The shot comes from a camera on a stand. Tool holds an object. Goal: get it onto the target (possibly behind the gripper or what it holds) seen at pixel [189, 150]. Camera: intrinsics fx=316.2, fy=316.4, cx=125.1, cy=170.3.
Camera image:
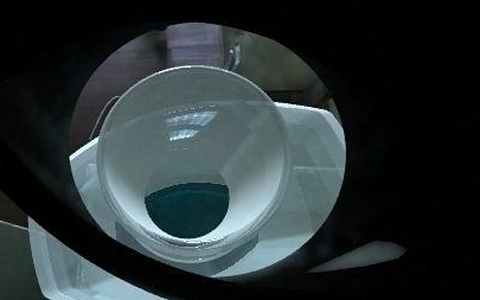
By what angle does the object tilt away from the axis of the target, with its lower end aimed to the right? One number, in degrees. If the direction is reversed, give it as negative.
-4
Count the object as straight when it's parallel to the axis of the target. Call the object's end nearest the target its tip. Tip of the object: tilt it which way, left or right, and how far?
4° to the right
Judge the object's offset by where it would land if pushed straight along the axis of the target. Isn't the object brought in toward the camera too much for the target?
Yes
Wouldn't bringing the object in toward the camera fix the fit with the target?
No
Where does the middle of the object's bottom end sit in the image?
[199, 136]
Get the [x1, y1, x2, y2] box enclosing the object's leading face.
[63, 18, 351, 284]
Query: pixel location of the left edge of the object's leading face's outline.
[64, 123]
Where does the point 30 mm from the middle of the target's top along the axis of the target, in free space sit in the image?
[195, 40]
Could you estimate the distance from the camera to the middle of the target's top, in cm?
5.7 cm
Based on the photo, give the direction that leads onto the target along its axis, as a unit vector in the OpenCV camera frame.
[0.17, 0.25, 0.95]
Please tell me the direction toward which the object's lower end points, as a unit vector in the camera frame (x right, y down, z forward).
[0.10, 0.26, 0.96]
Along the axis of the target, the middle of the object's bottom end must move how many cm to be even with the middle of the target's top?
0.9 cm
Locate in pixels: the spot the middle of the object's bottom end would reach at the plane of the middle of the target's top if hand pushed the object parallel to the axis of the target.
[197, 155]
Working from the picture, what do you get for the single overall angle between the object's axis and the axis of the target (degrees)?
4
